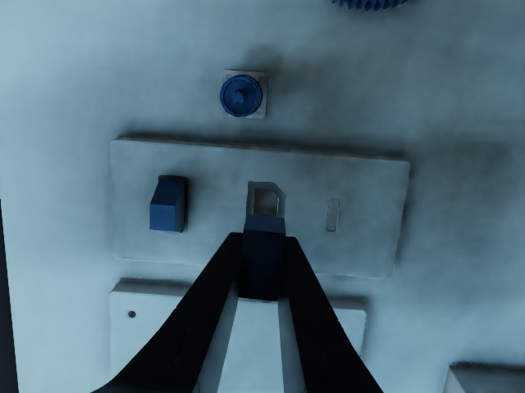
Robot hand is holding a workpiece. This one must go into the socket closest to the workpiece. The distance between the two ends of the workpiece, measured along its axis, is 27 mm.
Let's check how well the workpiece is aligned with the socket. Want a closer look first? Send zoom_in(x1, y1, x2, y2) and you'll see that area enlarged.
zoom_in(200, 150, 360, 310)
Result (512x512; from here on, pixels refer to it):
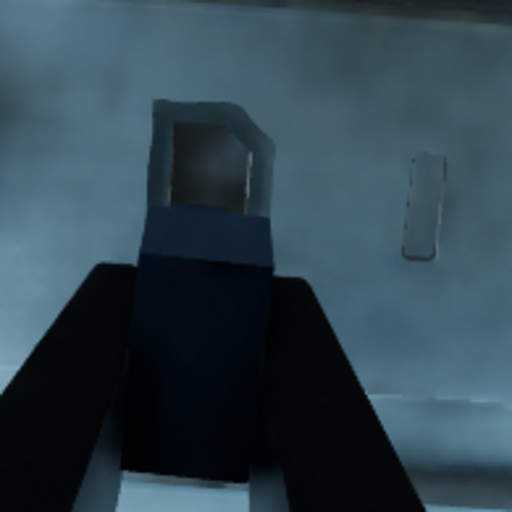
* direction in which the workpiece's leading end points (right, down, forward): [0.03, -0.22, 0.98]
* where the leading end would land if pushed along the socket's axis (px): [205, 208]
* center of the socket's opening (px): [208, 194]
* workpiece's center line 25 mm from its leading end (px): [194, 363]
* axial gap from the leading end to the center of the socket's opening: 24.5 mm
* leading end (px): [201, 277]
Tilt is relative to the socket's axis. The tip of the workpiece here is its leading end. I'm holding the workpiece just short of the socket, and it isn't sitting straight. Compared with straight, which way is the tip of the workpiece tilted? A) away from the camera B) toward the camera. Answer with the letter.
A
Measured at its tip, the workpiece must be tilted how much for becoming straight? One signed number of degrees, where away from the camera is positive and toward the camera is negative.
-3°
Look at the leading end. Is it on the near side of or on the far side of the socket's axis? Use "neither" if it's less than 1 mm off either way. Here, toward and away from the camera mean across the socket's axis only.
far side
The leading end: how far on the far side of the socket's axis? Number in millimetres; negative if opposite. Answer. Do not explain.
1.8
